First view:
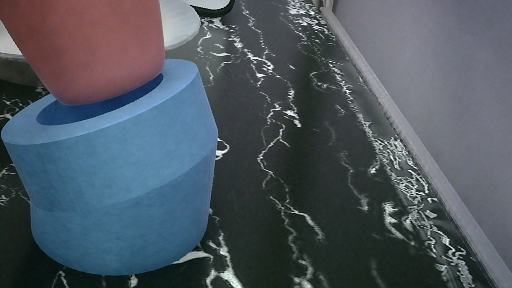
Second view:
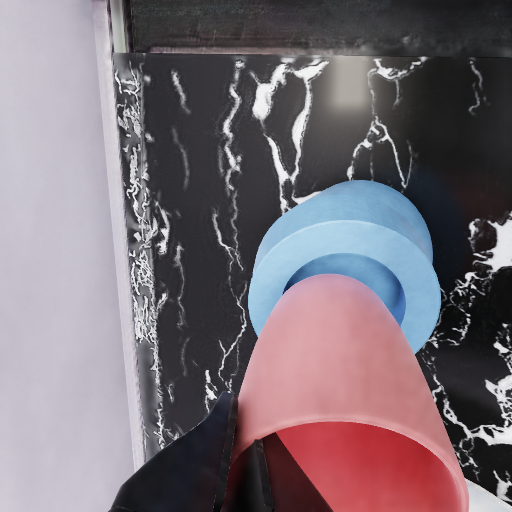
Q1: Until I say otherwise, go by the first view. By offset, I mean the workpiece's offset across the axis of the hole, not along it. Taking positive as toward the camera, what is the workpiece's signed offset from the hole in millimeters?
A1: -2.4 mm

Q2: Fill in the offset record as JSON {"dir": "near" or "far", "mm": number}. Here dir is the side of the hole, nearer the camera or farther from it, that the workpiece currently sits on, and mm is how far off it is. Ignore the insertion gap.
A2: {"dir": "far", "mm": 2.4}

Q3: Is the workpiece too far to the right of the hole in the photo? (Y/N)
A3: Y
